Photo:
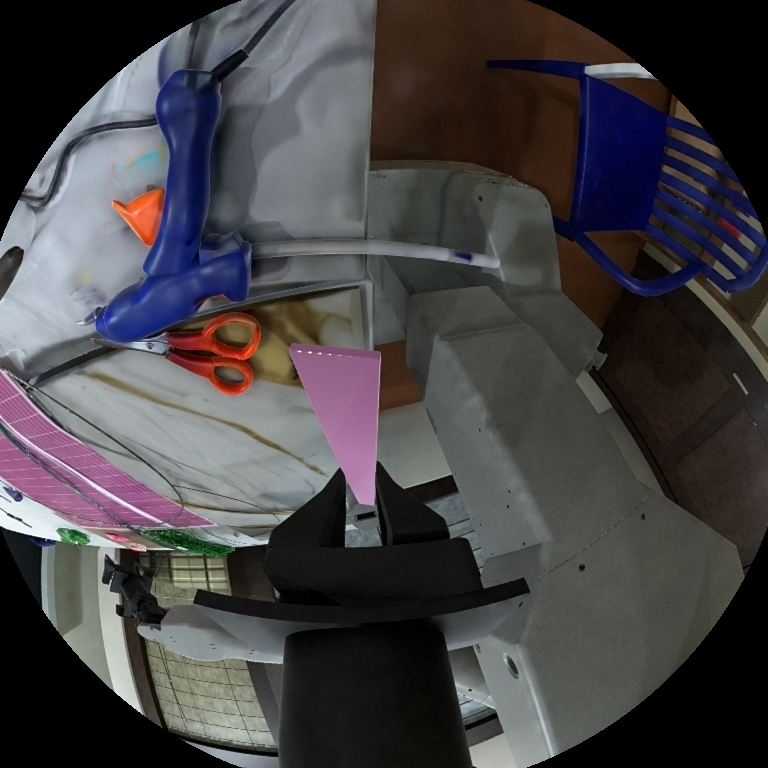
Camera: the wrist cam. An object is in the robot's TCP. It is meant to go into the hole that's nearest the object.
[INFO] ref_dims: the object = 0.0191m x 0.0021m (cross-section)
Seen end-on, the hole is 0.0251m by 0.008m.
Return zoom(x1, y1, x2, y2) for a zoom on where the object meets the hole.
zoom(310, 440, 410, 540)
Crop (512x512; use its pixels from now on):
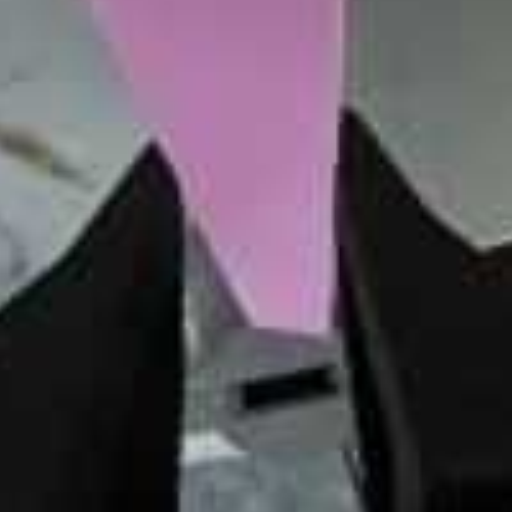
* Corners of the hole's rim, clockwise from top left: (233, 385), (330, 365), (337, 395), (240, 415)
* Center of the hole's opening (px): (285, 390)
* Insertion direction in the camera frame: [-0.07, 0.42, 0.90]
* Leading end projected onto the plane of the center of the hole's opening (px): (288, 327)
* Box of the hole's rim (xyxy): [233, 365, 337, 415]

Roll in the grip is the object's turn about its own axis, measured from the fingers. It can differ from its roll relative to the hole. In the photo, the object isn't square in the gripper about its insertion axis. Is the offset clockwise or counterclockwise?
Clockwise

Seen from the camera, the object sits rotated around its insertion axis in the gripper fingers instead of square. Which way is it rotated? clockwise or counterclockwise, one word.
clockwise

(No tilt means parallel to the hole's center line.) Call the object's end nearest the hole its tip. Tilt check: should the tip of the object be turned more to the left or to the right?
left
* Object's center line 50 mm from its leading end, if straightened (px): (291, 323)
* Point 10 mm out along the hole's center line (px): (285, 392)

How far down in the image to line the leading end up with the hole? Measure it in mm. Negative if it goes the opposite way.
16.5

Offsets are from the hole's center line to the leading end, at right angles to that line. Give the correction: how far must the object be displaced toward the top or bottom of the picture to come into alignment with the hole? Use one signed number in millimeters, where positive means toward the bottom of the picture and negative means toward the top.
+16.5 mm

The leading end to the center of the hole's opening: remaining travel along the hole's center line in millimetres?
Hard to tell from nearly end-on: roughly 0 to 30 mm. A side view would help.
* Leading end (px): (289, 326)
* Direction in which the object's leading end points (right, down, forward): [-0.04, 0.49, 0.87]

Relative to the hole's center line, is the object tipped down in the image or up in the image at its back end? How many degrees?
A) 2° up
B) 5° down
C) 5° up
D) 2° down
C

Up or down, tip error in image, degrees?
Down 5°

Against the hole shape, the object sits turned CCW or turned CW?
CW
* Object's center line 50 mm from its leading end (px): (284, 304)
